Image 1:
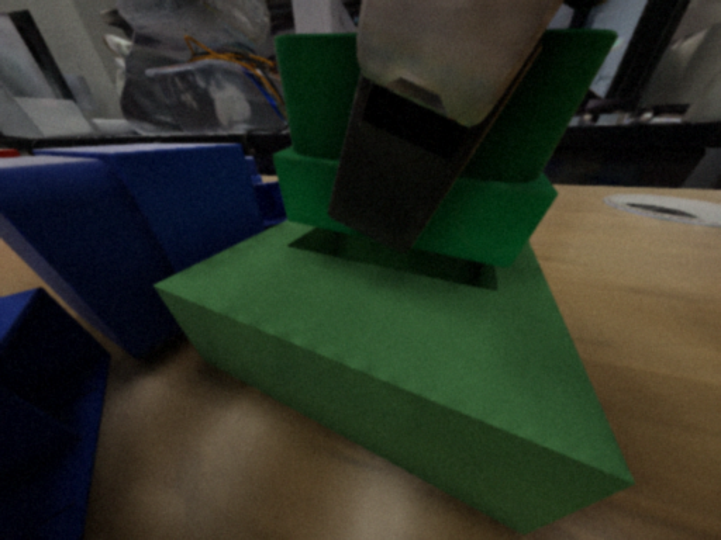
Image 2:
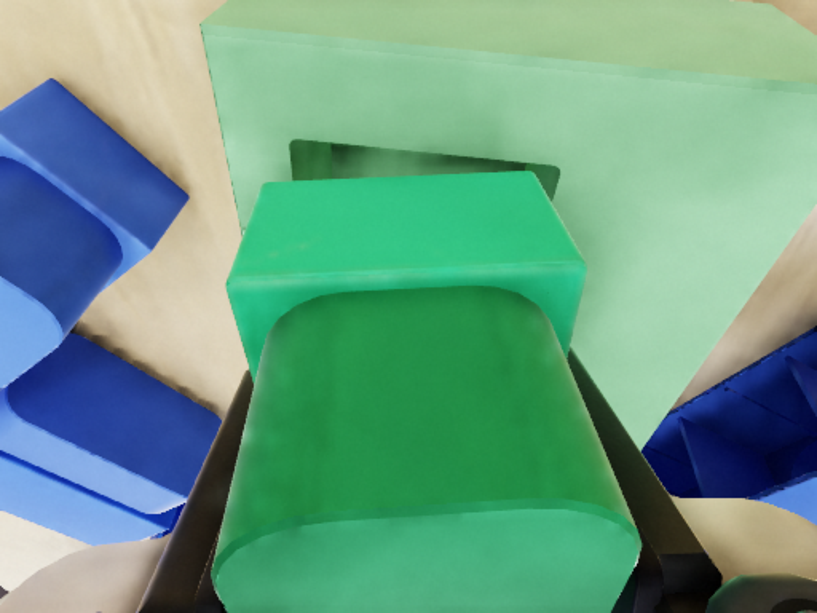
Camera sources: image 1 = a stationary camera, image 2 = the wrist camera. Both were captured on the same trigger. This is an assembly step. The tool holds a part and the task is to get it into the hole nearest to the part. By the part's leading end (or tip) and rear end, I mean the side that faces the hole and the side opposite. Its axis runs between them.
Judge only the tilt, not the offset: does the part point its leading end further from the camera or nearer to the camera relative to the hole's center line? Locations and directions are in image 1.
Further

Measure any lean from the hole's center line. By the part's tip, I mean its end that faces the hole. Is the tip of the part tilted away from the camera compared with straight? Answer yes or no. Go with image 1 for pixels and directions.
yes

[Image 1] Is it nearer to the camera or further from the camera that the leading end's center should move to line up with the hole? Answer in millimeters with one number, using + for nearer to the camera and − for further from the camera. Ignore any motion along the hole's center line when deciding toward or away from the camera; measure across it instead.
-1

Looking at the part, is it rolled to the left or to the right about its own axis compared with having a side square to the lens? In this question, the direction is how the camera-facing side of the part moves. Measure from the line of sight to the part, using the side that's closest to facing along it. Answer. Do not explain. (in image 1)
Left

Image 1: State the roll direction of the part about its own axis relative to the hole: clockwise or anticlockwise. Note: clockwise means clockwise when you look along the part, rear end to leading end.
Anticlockwise

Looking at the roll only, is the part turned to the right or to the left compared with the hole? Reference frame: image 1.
Right

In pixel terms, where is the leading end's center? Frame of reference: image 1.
[397, 215]

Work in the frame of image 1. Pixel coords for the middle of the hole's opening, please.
[390, 241]

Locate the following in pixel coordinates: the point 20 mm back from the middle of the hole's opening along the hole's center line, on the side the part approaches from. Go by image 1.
[393, 182]

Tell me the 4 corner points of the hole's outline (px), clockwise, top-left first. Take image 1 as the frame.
[285, 246], [334, 216], [492, 237], [498, 291]

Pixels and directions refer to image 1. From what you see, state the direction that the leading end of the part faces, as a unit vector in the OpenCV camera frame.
[-0.02, 0.73, 0.68]

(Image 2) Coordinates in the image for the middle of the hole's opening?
[408, 333]

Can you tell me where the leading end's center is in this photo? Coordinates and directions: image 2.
[405, 373]

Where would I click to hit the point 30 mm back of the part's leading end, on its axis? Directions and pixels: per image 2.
[420, 580]

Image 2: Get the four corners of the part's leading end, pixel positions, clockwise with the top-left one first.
[258, 181], [536, 169], [492, 486], [325, 496]

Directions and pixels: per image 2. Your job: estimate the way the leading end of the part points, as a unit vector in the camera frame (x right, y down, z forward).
[-0.06, -0.62, 0.78]

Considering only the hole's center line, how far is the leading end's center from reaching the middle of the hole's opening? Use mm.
10 mm

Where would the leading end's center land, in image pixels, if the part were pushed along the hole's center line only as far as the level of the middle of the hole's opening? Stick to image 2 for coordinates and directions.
[411, 325]

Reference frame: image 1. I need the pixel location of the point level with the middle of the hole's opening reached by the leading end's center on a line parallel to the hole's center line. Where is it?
[395, 243]

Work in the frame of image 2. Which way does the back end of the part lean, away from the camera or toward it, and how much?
Toward the camera, 6 degrees.

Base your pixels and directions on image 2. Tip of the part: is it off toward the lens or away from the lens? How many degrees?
Away from the lens, 6°

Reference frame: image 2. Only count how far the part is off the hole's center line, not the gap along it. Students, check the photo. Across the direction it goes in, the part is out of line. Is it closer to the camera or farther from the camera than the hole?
Closer

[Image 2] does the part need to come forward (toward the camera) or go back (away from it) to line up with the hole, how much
back, 2 mm
